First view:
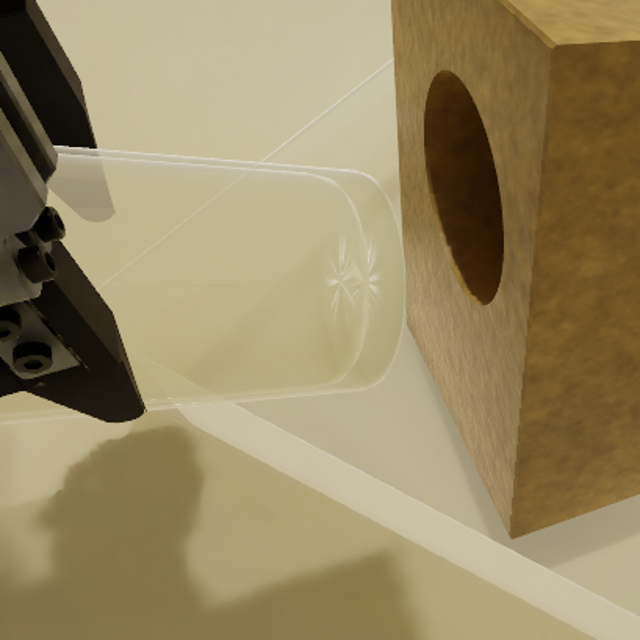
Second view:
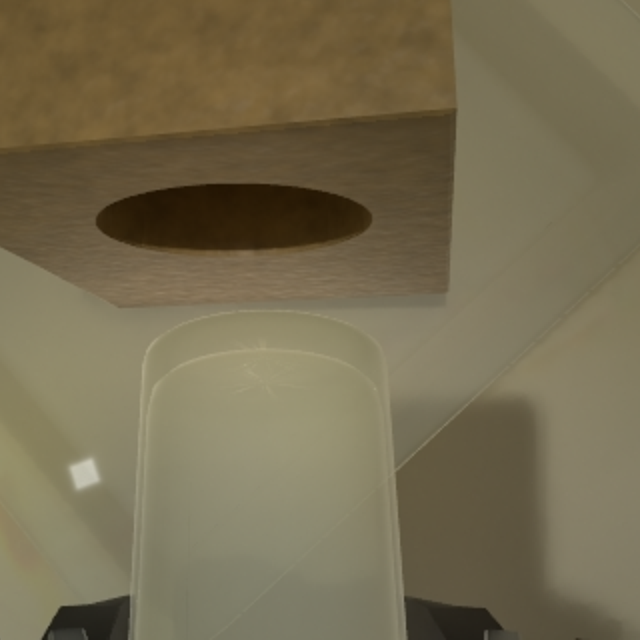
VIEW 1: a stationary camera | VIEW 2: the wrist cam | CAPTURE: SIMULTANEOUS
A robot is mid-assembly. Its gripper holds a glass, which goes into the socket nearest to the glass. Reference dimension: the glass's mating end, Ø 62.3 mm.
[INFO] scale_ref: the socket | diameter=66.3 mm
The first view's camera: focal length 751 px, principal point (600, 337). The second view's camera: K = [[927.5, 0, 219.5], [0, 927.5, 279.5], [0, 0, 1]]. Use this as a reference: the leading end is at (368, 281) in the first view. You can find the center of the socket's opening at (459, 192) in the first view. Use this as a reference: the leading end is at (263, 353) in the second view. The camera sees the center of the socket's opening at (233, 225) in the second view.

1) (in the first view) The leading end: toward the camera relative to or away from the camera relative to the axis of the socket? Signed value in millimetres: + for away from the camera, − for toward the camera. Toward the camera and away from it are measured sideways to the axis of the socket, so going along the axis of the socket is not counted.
11
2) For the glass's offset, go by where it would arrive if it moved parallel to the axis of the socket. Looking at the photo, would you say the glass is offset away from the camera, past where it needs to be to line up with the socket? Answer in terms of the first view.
Yes
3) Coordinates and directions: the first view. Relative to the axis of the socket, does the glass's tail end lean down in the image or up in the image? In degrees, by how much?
Up, 10°
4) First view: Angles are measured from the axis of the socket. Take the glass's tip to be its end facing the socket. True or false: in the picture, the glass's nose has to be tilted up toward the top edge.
True
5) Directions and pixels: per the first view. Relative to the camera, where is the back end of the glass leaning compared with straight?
Toward the camera
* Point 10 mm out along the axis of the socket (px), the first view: (425, 197)
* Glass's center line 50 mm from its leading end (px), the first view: (171, 283)
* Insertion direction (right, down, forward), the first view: [0.88, -0.22, 0.43]
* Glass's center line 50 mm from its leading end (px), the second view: (265, 551)
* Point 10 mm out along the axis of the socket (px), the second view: (234, 265)
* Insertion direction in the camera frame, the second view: [0.00, -0.98, 0.21]
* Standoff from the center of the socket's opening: 28 mm
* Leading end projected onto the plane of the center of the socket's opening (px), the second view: (262, 247)
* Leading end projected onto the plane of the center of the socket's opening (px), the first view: (462, 264)
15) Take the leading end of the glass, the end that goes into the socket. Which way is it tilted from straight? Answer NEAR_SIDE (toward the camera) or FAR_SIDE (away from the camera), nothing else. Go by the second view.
FAR_SIDE
